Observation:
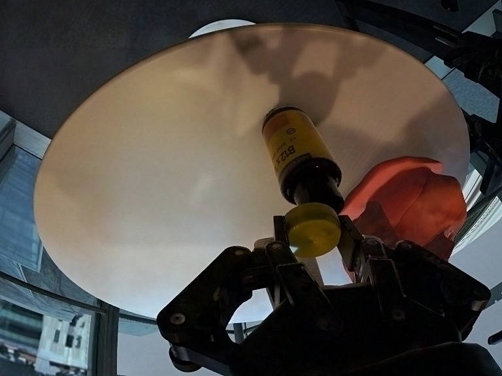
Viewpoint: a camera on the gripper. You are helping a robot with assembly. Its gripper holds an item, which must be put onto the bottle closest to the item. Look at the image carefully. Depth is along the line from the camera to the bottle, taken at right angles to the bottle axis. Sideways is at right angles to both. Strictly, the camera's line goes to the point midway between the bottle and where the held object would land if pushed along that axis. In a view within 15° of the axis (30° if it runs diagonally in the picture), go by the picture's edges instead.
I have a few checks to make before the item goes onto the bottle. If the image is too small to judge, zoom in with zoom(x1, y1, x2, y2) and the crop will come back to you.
zoom(230, 150, 370, 290)
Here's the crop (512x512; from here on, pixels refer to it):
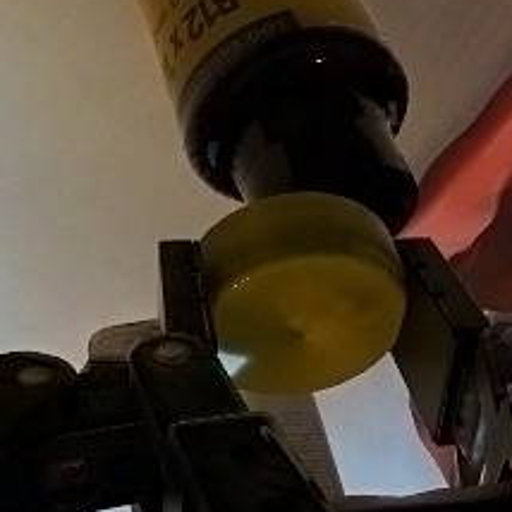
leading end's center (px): [290, 273]
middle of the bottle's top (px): [341, 222]
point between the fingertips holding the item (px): [291, 285]
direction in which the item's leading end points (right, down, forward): [0.02, -0.60, 0.80]
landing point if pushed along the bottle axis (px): [279, 240]
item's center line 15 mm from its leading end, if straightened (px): [313, 341]
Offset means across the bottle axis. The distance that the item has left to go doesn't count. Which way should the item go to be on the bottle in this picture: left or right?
right
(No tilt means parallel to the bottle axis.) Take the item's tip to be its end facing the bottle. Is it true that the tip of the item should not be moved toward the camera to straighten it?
No
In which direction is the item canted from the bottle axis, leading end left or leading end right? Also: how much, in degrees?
right, 4°
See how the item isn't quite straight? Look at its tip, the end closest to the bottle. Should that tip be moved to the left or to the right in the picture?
Left
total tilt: 14°
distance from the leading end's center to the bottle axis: 12.7 mm
